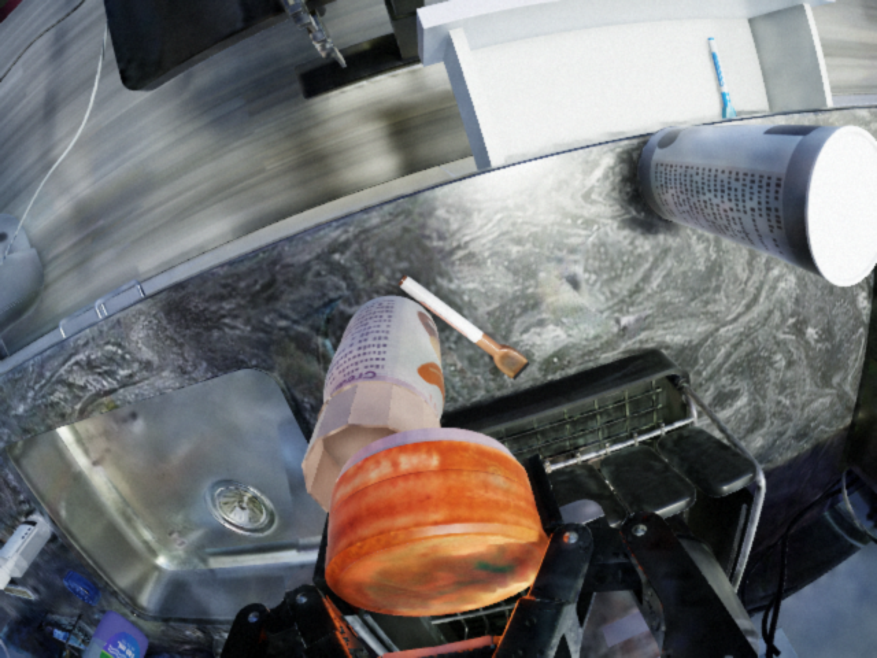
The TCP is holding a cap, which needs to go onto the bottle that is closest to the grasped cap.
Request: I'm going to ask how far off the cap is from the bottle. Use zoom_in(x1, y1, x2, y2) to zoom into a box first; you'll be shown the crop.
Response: zoom_in(120, 148, 630, 658)
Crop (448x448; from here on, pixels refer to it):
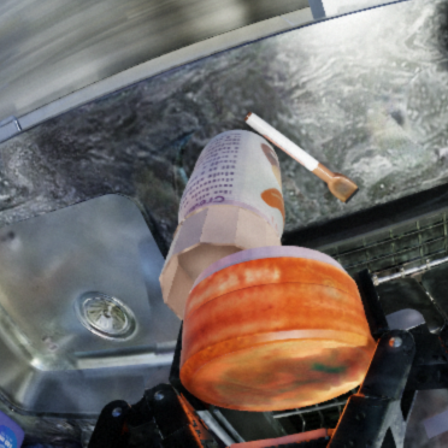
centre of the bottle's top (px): [220, 292]
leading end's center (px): [270, 297]
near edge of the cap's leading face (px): [282, 244]
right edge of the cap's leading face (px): [347, 293]
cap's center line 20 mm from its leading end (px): [276, 339]
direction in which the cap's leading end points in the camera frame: [-0.12, -0.58, 0.81]
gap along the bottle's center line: 30 mm
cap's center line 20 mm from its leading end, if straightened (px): [271, 332]
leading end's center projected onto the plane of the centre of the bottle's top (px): [270, 256]
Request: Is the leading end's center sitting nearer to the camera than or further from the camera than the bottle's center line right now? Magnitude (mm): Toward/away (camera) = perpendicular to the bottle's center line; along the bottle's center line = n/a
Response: nearer, 26 mm
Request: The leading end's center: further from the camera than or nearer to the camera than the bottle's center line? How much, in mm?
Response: nearer, 26 mm
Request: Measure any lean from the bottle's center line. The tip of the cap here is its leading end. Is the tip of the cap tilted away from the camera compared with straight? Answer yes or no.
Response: no
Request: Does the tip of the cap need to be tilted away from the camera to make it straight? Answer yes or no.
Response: yes
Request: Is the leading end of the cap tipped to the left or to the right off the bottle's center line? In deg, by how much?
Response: left, 7°
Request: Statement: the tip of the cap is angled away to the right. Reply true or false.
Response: false
